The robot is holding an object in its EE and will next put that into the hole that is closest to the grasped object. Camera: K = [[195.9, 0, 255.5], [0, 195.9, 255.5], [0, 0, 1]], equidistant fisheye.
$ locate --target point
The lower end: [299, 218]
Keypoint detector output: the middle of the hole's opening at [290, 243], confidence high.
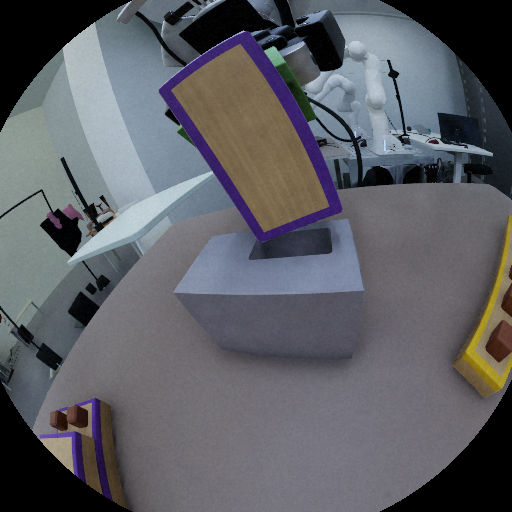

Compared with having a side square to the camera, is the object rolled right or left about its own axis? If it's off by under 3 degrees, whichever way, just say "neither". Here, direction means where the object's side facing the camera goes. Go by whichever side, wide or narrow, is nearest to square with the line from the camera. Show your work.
Across its lower end, its midline runs from [261, 233] to [338, 203]
Square to the camera, that would run from [261, 236] to [337, 200]
So it's rolled about 8° left
So: Left

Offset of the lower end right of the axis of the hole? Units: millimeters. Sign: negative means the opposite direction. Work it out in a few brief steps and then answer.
Lower end at [299, 218], hole at [290, 243]
Gap along the axis ≈ 12.6 mm
Pushed straight in, it lands at [304, 245]
Its miss has a component of 13.2 px right
Scale that way ≈ 2.42 px/mm
Offset = 13.2 / 2.42 = 5.5 mm
So: 5.5

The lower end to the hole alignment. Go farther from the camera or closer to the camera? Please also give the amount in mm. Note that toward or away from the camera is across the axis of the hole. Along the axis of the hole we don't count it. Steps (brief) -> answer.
Lower end at [299, 218], hole at [290, 243]
Gap along the axis ≈ 12.6 mm
Pushed straight in, it lands at [304, 245]
Its miss has a component of 5.8 px closer to the camera
Scale that way ≈ 1.37 px/mm
Offset = 5.8 / 1.37 = 4.2 mm
So: 4.2 mm farther

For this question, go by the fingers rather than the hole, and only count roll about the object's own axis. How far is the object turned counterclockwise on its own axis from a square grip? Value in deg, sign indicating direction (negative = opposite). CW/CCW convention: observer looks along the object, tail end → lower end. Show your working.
Across its lower end, its midline runs from [261, 233] to [338, 203]
Square in the fingers, that would run from [262, 229] to [340, 206]
So it's rolled about 9° counterclockwise
So: 9

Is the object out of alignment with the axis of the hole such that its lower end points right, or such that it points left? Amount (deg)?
12 degrees right

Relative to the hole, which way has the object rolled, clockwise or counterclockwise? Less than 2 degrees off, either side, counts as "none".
Counterclockwise

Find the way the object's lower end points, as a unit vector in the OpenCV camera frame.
[0.49, 0.71, 0.51]
